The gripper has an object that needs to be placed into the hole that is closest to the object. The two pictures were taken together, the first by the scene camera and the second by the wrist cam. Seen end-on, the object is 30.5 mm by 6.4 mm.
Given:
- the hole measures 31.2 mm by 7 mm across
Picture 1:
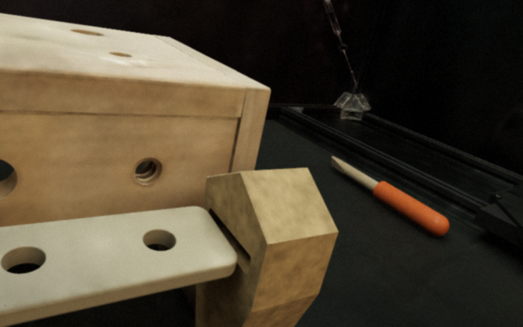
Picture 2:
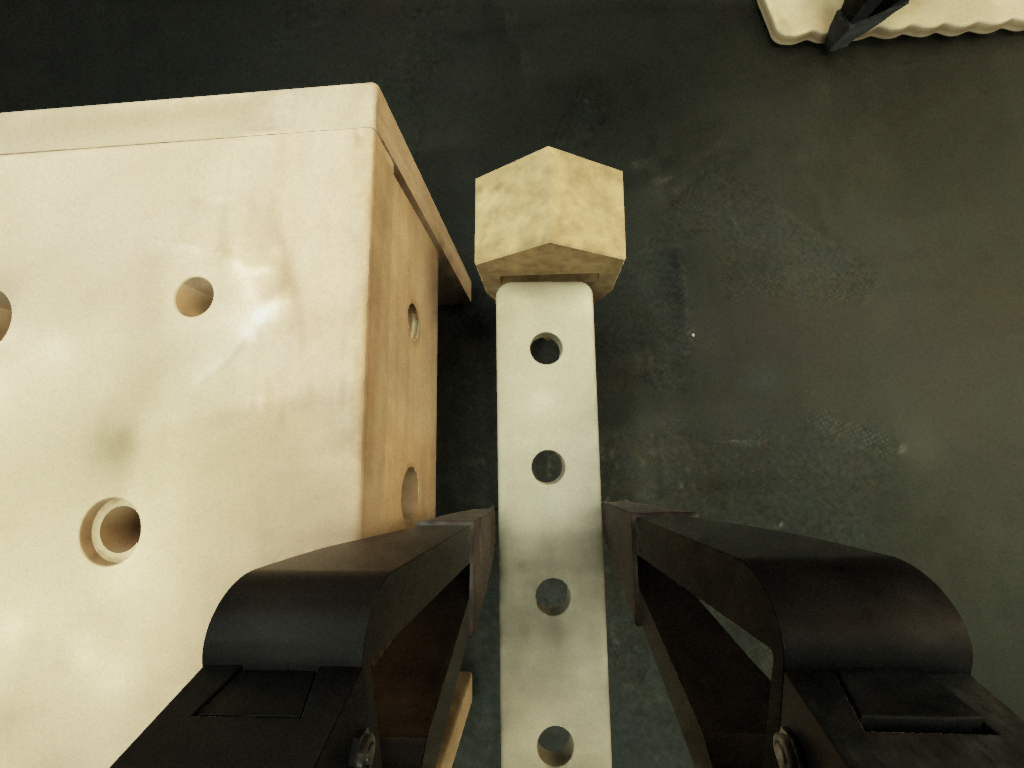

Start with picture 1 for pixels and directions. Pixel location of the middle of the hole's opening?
[226, 238]
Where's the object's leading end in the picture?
[220, 237]
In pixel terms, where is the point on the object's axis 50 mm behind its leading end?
[55, 264]
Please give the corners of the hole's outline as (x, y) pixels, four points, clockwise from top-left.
[209, 206], [251, 257], [247, 276], [206, 223]
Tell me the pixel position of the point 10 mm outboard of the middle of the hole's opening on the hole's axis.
[199, 242]
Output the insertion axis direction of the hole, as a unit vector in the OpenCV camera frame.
[0.84, -0.04, 0.54]
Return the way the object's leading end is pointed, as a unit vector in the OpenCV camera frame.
[0.83, -0.04, 0.56]
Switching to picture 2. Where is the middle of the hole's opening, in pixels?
[549, 278]
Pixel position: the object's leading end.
[544, 283]
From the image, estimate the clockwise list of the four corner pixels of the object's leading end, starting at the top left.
[501, 280], [588, 279], [584, 287], [501, 287]
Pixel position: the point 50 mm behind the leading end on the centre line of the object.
[548, 441]
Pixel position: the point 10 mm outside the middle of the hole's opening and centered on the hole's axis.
[549, 309]
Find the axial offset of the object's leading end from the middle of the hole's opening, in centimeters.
0.14 cm
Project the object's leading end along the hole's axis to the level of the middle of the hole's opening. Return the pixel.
[544, 279]
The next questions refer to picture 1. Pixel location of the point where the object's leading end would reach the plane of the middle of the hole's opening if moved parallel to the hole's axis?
[224, 237]
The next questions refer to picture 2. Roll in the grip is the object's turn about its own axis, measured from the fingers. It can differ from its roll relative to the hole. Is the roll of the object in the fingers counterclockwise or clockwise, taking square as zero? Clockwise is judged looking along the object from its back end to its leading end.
Clockwise
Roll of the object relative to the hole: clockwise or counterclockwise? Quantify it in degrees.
Clockwise, 6°
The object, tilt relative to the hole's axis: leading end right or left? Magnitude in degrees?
Left, 1°
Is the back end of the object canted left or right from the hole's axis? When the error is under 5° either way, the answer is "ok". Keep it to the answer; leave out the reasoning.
ok
